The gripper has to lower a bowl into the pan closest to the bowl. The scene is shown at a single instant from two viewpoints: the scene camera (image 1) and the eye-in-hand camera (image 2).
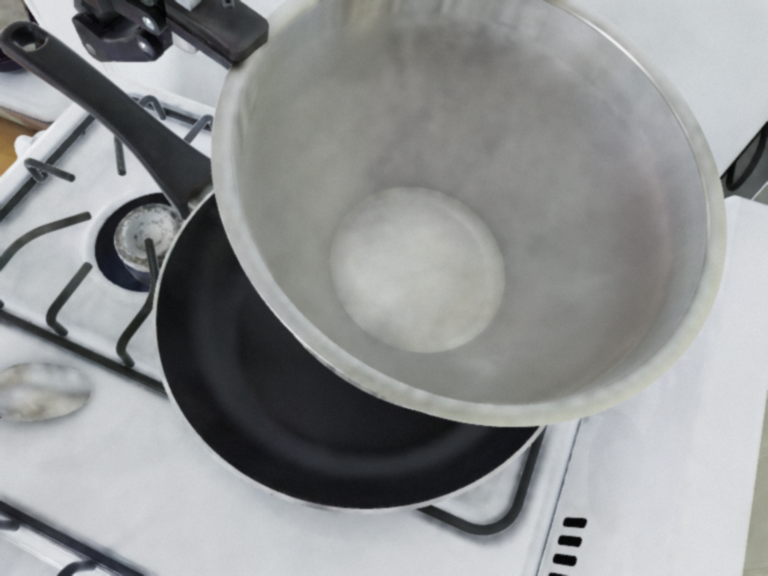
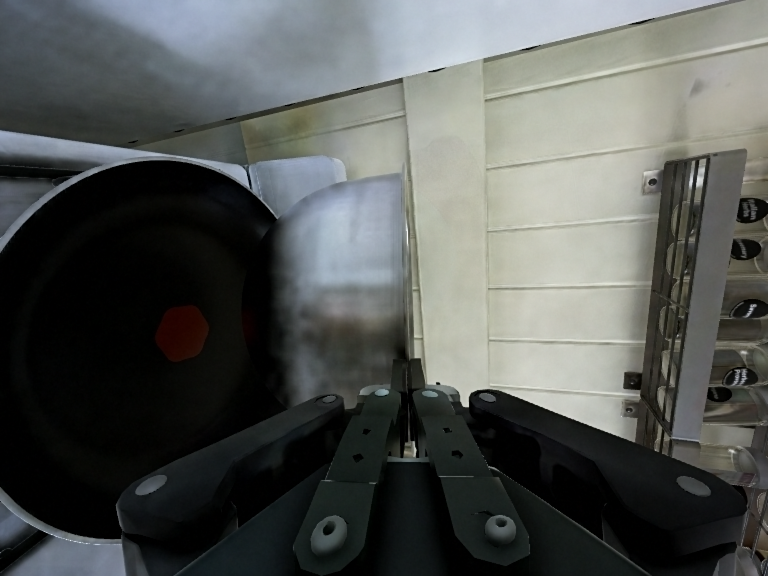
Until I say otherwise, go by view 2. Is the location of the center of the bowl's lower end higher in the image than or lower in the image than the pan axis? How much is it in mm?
20.4 mm higher

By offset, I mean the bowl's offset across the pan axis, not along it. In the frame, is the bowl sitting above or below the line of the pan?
Above

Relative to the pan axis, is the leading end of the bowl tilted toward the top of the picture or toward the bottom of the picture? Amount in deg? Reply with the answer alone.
1° down

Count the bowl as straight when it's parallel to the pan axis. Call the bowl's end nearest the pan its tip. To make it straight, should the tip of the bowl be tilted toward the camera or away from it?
The tip should be tilted 12° away from the camera.

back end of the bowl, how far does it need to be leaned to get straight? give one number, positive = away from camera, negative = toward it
-12°

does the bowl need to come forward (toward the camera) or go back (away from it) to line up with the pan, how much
forward, 21.7 mm

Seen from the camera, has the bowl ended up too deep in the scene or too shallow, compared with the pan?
Too deep
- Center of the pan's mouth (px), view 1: x=368, y=290
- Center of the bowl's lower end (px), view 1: x=419, y=265
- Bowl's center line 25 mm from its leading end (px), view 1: x=430, y=247
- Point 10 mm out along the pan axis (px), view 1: x=368, y=283
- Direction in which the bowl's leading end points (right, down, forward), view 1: [-0.18, 0.35, 0.92]
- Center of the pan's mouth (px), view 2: x=223, y=333
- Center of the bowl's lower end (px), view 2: x=276, y=308
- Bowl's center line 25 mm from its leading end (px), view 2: x=304, y=307
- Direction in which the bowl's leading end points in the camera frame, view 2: [-0.99, 0.03, 0.10]
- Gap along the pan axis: 33.2 mm
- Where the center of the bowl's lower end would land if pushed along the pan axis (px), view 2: x=244, y=308
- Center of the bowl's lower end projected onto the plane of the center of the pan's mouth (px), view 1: x=415, y=292

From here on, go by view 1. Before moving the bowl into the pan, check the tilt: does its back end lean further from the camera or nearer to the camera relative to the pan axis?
Nearer
